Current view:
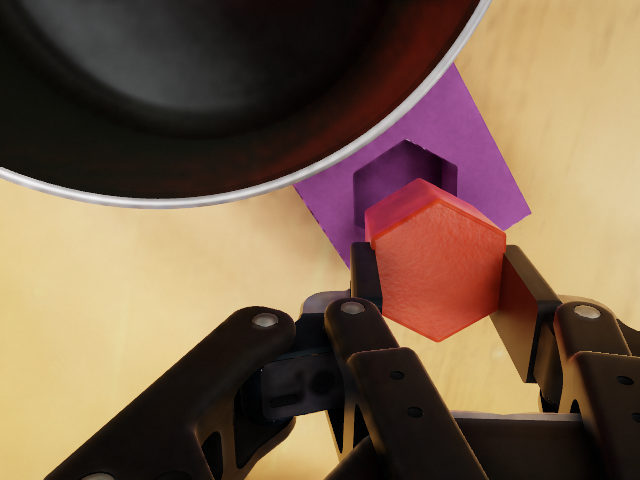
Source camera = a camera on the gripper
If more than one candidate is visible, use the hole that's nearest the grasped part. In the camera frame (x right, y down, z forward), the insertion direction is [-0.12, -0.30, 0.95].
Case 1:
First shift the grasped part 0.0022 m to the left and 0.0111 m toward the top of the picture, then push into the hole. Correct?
Not yet. Swing the grasped part's rear end 9° to the right and 3° toward the bottom of the picture, pivoting on its leading end. Then make that move, and slide it straight in.
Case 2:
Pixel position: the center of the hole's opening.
(405, 199)
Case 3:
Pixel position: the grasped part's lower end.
(418, 238)
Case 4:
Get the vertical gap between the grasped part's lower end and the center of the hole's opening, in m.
0.0103 m
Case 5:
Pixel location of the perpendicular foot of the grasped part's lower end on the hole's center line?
(414, 206)
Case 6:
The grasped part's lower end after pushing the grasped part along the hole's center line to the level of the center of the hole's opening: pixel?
(410, 229)
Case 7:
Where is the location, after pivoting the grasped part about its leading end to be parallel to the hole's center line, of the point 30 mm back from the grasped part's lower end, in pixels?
(448, 267)
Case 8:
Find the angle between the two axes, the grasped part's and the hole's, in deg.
9°
